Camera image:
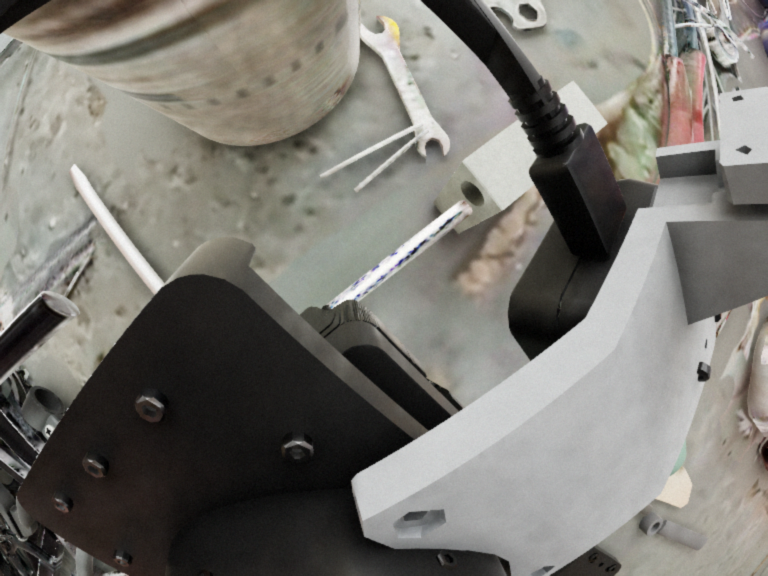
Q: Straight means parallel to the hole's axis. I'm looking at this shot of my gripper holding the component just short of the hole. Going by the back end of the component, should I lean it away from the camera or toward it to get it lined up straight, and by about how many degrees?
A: Toward the camera, 6°

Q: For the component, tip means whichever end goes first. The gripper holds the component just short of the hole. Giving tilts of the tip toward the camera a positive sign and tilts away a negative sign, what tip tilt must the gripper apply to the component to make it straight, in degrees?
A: -6°

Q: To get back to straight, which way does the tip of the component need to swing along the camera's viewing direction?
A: Away from the camera

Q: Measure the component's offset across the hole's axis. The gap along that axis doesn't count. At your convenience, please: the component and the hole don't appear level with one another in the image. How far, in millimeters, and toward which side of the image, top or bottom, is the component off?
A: Toward the bottom, 2 mm

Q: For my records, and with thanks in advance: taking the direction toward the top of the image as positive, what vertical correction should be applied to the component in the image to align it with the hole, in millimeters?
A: +2 mm

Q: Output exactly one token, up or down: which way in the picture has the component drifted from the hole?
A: down
